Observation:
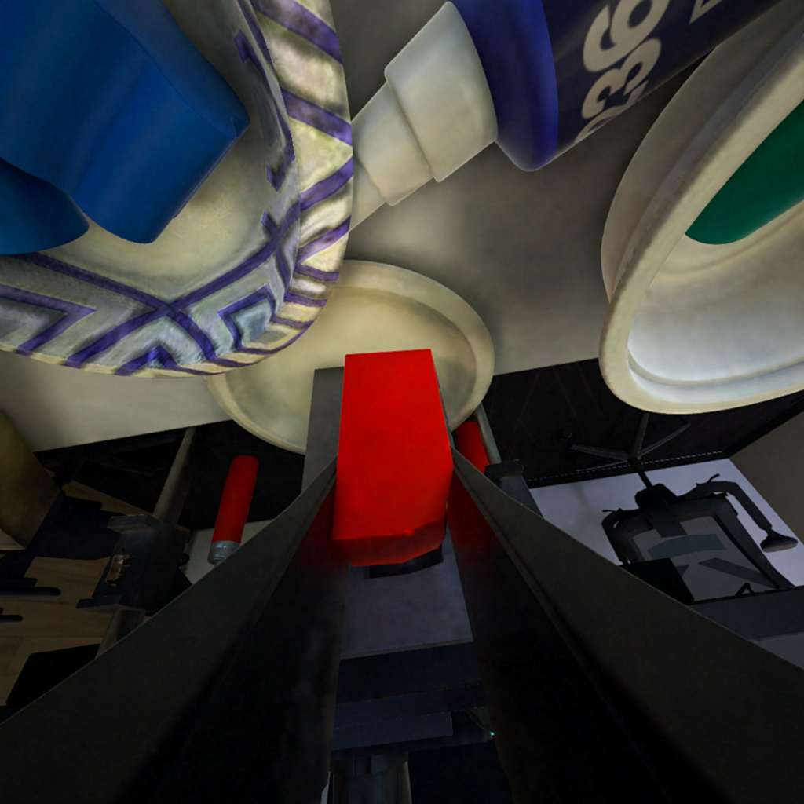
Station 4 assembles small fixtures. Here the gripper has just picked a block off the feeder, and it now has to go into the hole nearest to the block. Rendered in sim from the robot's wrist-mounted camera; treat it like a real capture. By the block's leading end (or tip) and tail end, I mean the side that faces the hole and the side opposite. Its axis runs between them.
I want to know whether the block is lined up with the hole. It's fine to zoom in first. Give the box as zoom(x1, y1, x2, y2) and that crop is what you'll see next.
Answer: zoom(230, 290, 590, 650)
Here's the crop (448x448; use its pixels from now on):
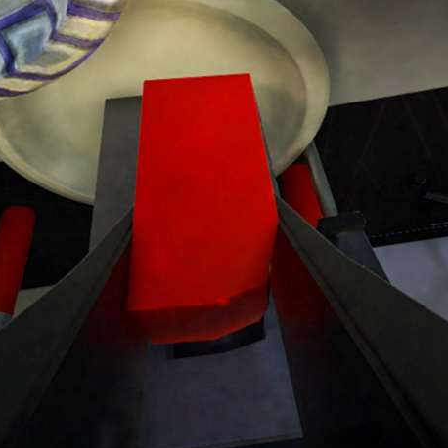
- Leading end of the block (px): [207, 223]
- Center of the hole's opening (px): [211, 248]
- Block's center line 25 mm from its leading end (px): [202, 174]
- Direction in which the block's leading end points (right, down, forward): [0.03, 0.63, 0.78]
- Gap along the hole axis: 22.0 mm
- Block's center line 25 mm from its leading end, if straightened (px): [201, 174]
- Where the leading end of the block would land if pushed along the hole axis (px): [211, 253]
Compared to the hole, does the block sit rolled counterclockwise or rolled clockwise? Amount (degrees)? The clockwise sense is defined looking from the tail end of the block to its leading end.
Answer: Clockwise, 2°
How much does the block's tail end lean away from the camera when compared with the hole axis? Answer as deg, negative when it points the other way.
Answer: 0
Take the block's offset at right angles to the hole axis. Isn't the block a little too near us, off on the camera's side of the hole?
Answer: Yes
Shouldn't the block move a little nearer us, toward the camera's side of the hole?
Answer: No
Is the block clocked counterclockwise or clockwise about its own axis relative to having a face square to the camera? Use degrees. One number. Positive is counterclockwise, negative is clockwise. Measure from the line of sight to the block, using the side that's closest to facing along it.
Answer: -2
